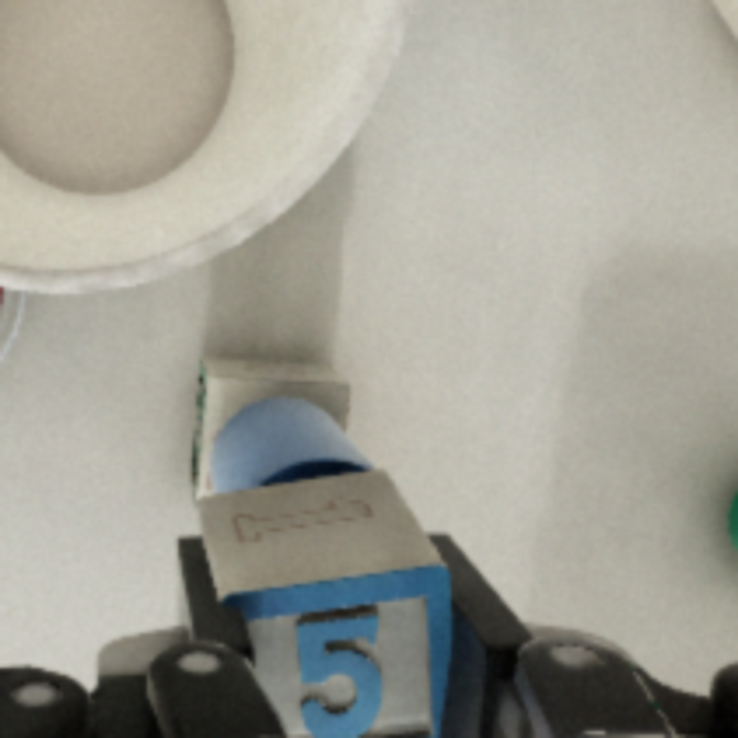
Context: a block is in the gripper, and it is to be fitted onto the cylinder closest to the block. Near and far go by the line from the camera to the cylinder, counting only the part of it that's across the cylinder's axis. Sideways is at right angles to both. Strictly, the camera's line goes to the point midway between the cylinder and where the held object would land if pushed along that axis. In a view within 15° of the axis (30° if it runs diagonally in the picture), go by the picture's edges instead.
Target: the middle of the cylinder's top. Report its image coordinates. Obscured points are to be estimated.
(323, 548)

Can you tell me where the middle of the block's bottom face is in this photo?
(299, 567)

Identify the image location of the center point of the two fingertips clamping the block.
(306, 596)

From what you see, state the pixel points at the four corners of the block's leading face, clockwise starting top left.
(194, 496), (388, 467), (399, 636), (217, 660)

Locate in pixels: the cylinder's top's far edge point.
(360, 627)

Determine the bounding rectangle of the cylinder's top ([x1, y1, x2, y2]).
[231, 459, 415, 632]

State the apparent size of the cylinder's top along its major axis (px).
185 px

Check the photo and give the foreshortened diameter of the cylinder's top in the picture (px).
172 px

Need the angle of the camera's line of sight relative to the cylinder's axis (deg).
19.1°

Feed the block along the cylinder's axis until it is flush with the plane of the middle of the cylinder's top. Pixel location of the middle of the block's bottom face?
(295, 557)

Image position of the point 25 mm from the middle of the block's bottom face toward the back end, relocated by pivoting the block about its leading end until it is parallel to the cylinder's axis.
(324, 625)

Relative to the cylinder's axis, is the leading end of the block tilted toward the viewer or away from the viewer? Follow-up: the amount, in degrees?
toward, 10.8°

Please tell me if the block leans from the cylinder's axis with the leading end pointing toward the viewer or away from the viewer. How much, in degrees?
toward, 10.8°

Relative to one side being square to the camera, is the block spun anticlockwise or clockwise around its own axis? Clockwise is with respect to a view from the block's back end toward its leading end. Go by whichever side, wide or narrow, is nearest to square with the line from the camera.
clockwise

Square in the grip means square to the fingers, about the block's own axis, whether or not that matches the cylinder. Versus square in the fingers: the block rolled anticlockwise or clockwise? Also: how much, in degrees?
anticlockwise, 7.9°
